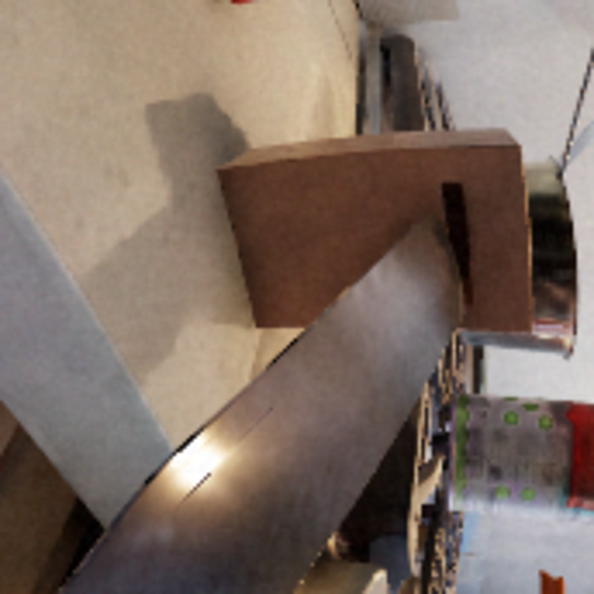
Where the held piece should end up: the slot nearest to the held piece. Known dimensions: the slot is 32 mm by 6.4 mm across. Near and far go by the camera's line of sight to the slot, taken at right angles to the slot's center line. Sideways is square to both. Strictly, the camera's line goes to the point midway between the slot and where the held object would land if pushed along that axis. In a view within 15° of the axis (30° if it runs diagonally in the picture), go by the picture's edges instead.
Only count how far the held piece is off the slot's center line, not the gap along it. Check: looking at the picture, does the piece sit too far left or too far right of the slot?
Too far left

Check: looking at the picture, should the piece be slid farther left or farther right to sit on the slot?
Farther right

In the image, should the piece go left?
No

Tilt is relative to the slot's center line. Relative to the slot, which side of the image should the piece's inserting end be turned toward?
Left

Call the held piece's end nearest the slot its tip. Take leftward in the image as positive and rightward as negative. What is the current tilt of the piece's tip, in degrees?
-11°

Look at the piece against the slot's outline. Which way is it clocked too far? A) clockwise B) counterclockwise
B

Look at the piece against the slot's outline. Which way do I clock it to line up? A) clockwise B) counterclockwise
A

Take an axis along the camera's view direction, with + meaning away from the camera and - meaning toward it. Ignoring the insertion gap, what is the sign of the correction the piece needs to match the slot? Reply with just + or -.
-

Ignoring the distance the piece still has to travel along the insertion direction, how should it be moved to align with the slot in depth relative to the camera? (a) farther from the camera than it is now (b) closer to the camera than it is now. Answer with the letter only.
b

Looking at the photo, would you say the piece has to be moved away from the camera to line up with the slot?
No

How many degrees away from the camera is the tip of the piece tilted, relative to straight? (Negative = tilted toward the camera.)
-2°

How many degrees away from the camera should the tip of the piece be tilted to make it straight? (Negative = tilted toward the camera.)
2°

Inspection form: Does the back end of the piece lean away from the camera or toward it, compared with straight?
The back end leans 2° away from the camera.
